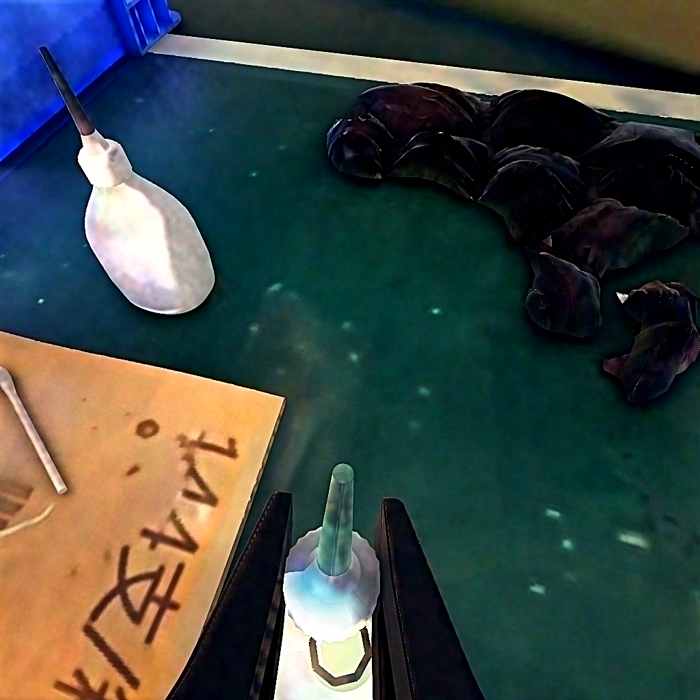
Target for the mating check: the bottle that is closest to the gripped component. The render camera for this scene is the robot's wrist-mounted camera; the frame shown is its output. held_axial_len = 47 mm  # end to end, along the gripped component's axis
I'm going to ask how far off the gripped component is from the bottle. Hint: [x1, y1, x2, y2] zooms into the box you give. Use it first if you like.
[180, 450, 430, 700]
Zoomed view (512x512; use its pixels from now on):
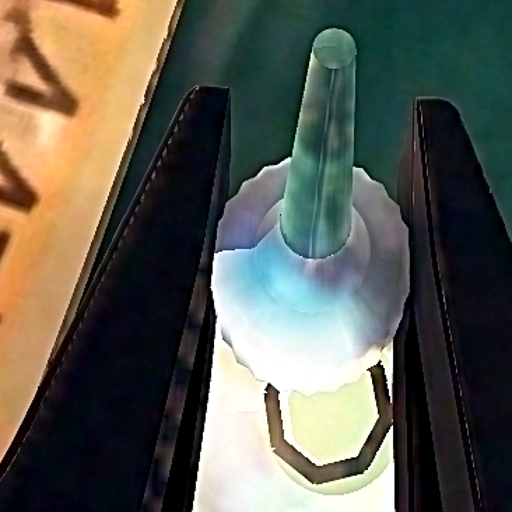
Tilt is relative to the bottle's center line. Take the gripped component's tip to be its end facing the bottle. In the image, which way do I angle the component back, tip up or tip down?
Tip up
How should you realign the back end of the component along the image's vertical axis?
Tilt it down
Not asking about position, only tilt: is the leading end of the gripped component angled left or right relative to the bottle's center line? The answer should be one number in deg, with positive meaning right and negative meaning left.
-6
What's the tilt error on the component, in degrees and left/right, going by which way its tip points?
6° left
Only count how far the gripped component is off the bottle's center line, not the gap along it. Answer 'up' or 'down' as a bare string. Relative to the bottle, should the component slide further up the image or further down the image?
down
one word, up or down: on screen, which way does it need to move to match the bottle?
down
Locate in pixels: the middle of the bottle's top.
[328, 406]
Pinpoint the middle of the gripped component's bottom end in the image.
[308, 288]
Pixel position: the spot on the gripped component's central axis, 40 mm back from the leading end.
[327, 100]
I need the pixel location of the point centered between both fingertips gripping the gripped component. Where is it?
[318, 124]
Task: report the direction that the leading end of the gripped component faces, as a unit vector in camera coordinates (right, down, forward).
[-0.06, 0.63, 0.77]
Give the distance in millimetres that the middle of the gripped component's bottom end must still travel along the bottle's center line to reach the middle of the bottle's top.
Unclear from nearly end-on: about 11 to 23 mm. A side view would help.
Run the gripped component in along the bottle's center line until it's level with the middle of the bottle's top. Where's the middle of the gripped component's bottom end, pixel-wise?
[321, 308]
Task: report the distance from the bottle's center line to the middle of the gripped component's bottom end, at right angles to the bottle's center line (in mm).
8.3 mm
